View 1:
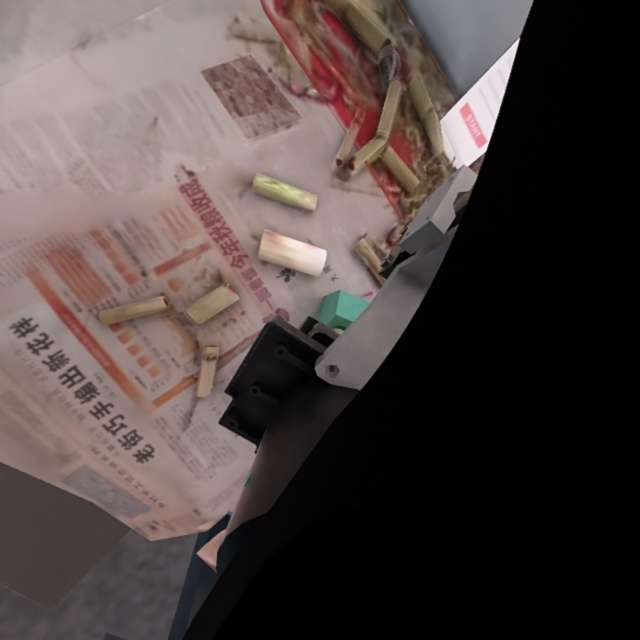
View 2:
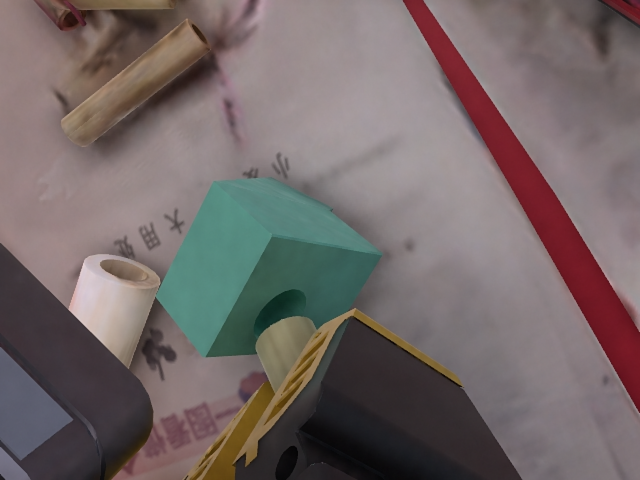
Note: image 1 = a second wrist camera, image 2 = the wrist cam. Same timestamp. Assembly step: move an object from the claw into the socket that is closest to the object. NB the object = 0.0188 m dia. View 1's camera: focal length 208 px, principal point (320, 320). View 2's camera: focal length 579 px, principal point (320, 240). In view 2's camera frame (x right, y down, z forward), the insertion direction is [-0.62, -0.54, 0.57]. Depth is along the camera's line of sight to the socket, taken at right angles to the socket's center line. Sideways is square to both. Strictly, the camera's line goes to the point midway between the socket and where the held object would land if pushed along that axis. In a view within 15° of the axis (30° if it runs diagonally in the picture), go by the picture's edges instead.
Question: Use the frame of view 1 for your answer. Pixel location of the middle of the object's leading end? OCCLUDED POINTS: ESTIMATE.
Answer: (338, 335)

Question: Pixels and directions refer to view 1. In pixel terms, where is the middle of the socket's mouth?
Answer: (340, 331)

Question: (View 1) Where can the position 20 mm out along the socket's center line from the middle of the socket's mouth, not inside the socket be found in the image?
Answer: (337, 350)

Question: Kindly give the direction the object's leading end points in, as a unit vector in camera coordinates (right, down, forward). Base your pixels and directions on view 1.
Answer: [0.32, -0.63, 0.71]

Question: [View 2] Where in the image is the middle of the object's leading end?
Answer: (284, 335)

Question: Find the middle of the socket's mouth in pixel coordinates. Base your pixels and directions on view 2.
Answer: (280, 315)

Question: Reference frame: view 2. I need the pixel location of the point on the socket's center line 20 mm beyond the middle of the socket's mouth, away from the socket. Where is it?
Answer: (321, 358)

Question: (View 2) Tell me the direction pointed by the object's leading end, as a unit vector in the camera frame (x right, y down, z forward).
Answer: [-0.41, -0.68, 0.60]

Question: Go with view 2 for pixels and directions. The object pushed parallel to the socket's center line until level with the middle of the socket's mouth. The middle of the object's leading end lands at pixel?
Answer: (272, 322)

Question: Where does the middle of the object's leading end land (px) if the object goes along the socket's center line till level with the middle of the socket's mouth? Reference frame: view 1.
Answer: (338, 330)

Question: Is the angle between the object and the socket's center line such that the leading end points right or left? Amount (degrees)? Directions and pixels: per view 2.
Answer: 15° right

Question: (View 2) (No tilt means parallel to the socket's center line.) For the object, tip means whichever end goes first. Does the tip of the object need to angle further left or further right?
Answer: Further left

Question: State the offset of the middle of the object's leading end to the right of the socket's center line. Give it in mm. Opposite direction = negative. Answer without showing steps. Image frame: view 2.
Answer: -3.3

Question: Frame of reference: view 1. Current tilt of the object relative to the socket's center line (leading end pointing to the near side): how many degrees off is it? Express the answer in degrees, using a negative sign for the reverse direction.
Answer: -12

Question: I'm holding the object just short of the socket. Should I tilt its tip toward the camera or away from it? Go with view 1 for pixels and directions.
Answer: Toward the camera.
